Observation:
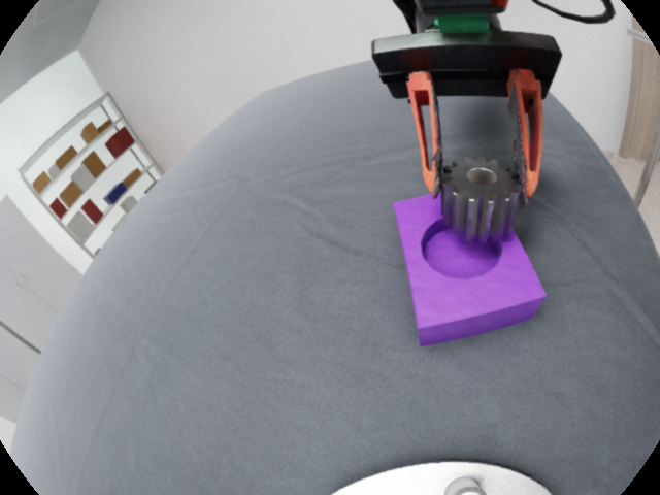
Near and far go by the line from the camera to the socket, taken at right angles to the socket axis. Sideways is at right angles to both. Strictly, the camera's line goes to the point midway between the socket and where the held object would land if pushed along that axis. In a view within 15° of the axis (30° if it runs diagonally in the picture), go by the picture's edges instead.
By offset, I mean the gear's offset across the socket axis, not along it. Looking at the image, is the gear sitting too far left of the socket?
No
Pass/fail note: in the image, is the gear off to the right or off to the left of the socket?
Off to the right
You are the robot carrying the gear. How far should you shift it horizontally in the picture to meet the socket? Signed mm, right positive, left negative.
-8 mm
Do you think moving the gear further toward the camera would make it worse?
No
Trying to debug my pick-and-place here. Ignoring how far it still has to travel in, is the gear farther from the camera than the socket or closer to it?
Farther
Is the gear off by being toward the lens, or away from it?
Away from the lens, 14 mm.
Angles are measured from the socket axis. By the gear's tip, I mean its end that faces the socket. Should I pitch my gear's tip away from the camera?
Yes.
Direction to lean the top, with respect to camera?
Toward the camera.
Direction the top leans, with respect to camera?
Away from the camera.
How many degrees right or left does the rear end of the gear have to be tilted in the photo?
2° left.
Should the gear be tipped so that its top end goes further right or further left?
left
